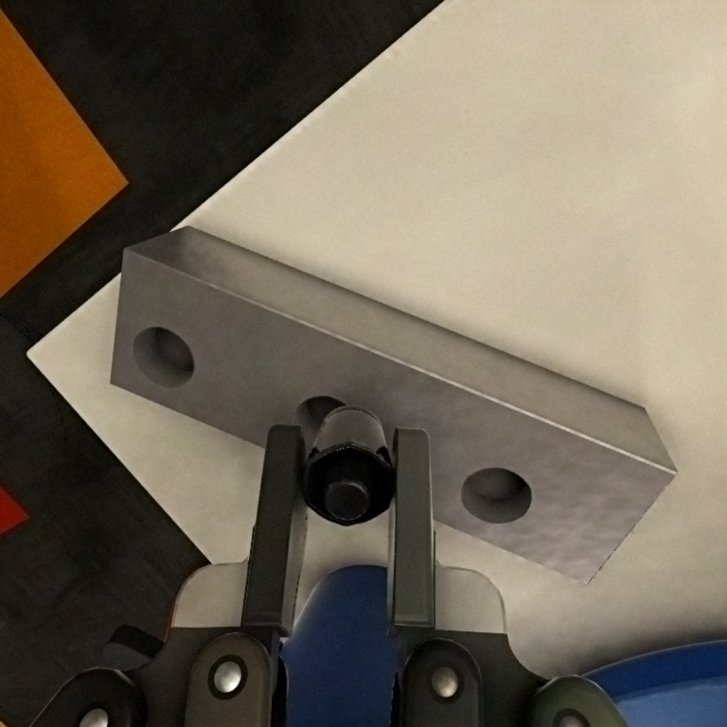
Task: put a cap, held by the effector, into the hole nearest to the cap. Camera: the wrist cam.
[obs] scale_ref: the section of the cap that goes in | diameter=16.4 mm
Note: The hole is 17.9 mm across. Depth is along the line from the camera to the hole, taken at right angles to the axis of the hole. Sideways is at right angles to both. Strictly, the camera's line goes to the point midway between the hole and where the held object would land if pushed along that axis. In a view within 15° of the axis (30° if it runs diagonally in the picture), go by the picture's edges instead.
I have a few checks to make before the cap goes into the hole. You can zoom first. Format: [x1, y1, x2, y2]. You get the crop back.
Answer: [230, 300, 500, 570]
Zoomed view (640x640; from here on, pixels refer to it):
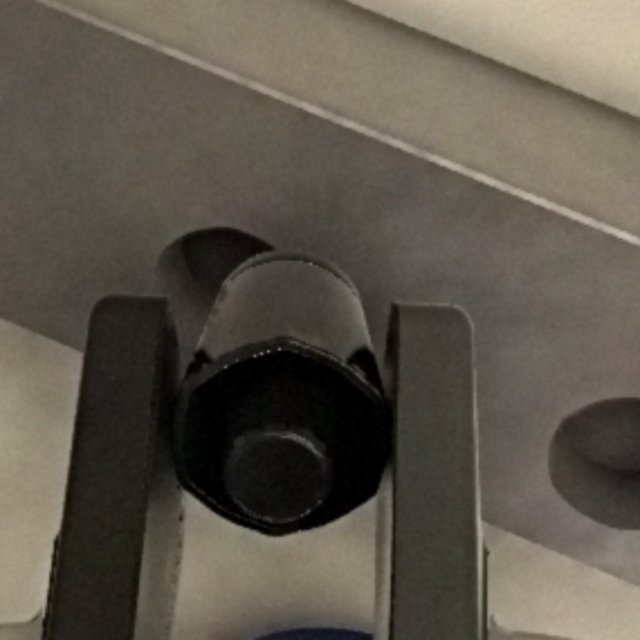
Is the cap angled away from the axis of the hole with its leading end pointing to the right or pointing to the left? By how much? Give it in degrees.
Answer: left, 9°
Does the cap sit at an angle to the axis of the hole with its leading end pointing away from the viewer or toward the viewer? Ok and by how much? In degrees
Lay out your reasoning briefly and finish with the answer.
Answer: Leading end at [288, 316]
20 mm back along its center line: [281, 424]
If it were straight, that would be at [232, 440]
The difference has a component of 32.5 px toward the viewer
At about 9.12 px/mm, that's 32.5 / 9.12 = 3.6 mm
Its rear end leans asin(3.6 / 20) = 10° that way, so its leading end points away from the viewer
Final answer: away, 10°
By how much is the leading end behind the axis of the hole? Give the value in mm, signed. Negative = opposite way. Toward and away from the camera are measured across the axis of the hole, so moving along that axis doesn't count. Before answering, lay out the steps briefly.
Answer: Leading end at [288, 316], hole at [228, 298]
Gap along the axis ≈ 11.2 mm
Pushed straight in, it lands at [313, 260]
Its miss has a component of 71.6 px toward the viewer
Scale that way ≈ 7.58 px/mm
Offset = 71.6 / 7.58 = 9.4 mm
Final answer: -9.4
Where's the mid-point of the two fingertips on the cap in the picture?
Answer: [284, 350]
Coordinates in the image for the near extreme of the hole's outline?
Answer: [258, 236]
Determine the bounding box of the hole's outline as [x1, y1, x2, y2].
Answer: [152, 227, 306, 365]
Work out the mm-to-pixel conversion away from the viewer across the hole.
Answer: 7.3
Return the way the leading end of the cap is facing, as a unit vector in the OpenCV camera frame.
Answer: [0.01, -0.33, 0.94]
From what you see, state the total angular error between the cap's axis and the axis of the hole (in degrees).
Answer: 13°
